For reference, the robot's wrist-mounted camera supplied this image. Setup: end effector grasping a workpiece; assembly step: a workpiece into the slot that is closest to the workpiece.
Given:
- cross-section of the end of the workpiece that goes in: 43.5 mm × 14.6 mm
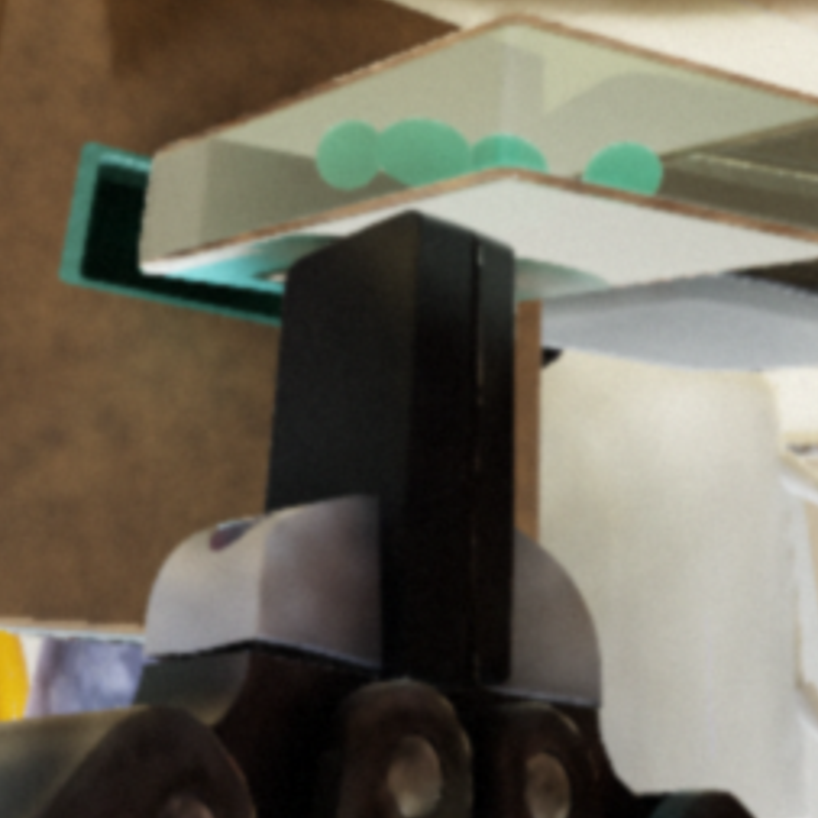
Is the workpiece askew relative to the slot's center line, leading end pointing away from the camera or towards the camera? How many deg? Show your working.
If it were straight, the workpiece would be seen about 37° from end-on
It's seen about 31° from end-on
Its tail end leans 37 - 31 = 6° towards the camera, so its leading end points away from the camera
Answer: 6° away
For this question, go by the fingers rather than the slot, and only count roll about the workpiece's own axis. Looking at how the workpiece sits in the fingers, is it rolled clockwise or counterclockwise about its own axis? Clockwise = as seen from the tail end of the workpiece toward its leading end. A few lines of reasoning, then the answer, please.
Across its leading end, its midline runs from [293, 294] to [301, 178]
Square in the fingers, that would run from [286, 293] to [308, 179]
So it's rolled about 8° counterclockwise
Answer: Counterclockwise
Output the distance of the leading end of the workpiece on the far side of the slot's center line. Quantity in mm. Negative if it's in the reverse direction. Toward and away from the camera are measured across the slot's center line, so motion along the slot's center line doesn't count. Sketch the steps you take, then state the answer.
Leading end at [297, 235], slot at [243, 249]
Gap along the axis ≈ 5.4 mm
Pushed straight in, it lands at [272, 242]
Its miss has a component of 29.7 px away from the camera
Scale that way ≈ 6.49 px/mm
Offset = 29.7 / 6.49 = 4.6 mm
Answer: 4.6
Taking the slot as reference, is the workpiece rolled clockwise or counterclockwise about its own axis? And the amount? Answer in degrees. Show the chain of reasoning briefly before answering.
Across its leading end, its midline runs from [293, 294] to [301, 178]
Matched to the slot, that would run from [291, 294] to [303, 178]
So it's rolled about 2° counterclockwise
Answer: 2° counterclockwise
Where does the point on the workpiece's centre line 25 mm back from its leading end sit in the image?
[410, 206]
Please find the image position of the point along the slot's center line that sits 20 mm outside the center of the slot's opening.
[340, 224]
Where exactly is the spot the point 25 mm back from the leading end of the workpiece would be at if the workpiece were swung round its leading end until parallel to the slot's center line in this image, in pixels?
[427, 201]
